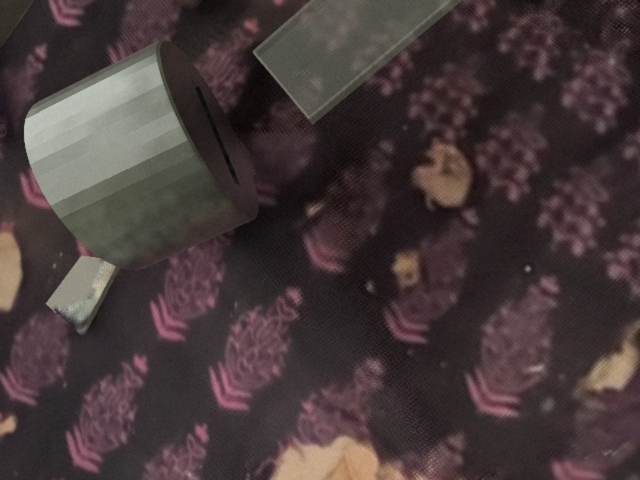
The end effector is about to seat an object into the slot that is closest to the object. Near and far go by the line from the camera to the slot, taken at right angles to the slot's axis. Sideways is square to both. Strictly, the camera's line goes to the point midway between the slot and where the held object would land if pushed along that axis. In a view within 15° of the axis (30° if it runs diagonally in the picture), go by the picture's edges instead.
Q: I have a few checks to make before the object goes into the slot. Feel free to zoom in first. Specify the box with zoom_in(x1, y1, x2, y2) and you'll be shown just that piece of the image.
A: zoom_in(120, 0, 490, 370)
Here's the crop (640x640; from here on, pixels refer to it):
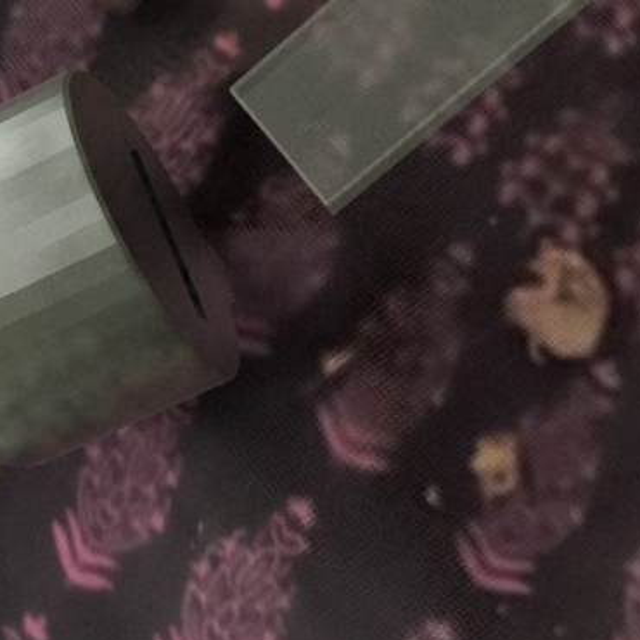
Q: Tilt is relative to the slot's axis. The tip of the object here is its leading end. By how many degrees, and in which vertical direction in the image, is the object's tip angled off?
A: 14° down
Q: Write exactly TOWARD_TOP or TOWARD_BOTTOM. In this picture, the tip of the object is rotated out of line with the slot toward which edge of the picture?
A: TOWARD_BOTTOM
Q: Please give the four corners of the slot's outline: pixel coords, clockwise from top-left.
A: (123, 136), (136, 148), (208, 321), (198, 317)
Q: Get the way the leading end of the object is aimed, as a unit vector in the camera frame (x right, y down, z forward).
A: [-0.78, 0.62, 0.10]
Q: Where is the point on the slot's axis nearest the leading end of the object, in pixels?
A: (288, 172)
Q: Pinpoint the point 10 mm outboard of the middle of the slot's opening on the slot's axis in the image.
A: (228, 201)
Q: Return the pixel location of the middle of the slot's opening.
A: (166, 230)
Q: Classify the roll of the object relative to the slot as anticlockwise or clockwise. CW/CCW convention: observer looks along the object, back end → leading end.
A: Clockwise
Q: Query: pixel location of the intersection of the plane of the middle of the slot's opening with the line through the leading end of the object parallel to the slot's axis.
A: (157, 208)
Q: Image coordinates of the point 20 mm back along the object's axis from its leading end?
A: (389, 56)
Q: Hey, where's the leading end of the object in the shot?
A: (279, 150)
